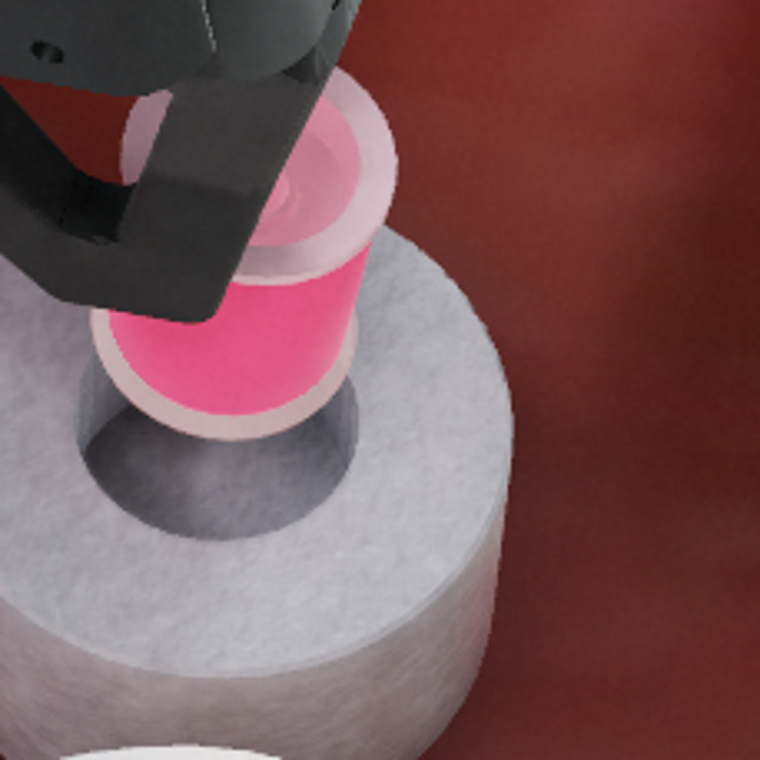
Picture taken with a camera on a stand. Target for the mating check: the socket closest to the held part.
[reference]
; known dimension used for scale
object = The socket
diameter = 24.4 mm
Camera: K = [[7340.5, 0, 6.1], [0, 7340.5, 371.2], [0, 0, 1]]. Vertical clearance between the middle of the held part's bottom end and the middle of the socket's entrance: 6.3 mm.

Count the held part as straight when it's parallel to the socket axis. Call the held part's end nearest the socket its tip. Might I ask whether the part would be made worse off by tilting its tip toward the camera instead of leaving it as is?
No
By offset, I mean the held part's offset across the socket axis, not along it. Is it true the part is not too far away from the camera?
No
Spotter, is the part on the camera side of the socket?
No
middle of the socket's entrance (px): [216, 418]
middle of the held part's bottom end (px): [223, 326]
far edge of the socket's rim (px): [223, 298]
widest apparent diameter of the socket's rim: 286 px
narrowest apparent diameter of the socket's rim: 239 px
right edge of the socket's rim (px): [360, 426]
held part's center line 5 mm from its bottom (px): [229, 296]
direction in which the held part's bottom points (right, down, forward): [-0.08, 0.49, 0.87]
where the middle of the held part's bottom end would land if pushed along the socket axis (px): [221, 366]
